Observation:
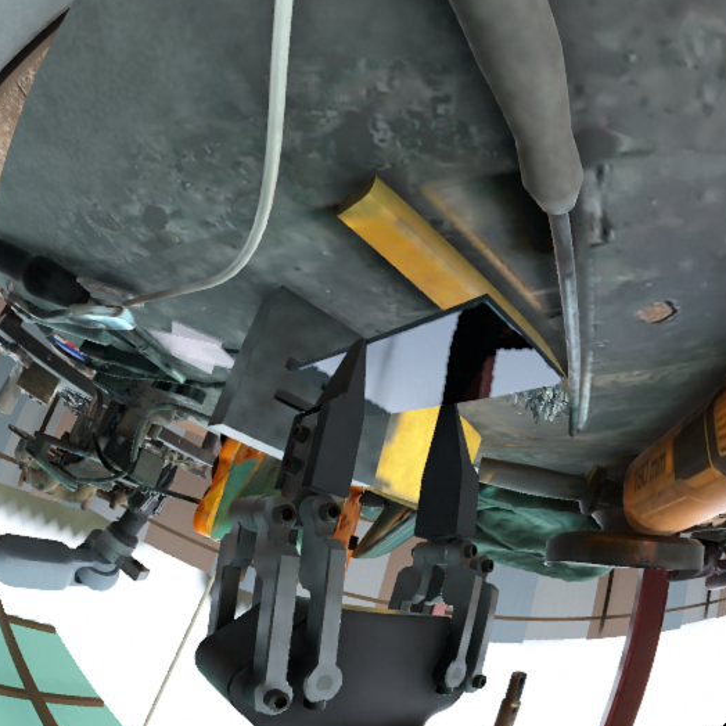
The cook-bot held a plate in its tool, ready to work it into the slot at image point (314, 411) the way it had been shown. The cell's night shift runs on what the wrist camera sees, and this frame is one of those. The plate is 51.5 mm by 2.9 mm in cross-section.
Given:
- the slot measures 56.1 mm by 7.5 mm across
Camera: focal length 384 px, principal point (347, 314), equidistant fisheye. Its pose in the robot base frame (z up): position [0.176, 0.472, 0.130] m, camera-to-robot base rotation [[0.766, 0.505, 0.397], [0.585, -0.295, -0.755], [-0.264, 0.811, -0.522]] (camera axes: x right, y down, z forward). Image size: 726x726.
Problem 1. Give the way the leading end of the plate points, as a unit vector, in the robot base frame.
[-0.01, -1.00, -0.01]

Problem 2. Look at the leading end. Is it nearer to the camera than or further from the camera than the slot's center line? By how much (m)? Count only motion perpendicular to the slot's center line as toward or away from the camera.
0.012 m nearer

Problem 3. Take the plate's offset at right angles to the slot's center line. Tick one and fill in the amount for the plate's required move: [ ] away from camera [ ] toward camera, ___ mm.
Away from camera, 12 mm

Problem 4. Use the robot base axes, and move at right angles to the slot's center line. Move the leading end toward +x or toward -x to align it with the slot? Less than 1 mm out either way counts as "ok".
+x

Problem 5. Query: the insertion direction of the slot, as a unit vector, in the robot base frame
[0.00, -1.00, 0.00]
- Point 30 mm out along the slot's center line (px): (342, 407)
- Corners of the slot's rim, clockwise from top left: (277, 386), (351, 423), (348, 434), (273, 398)
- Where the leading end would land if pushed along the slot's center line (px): (294, 401)

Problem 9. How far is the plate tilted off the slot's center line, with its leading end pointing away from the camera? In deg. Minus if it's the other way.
0
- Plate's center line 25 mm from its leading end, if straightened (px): (362, 385)

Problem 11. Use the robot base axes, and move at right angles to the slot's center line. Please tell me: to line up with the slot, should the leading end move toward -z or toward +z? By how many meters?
0.000 m
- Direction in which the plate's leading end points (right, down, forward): [-0.59, 0.28, 0.75]
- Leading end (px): (331, 393)

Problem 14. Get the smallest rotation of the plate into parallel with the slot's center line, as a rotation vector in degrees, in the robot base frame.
[0, 0, 1]
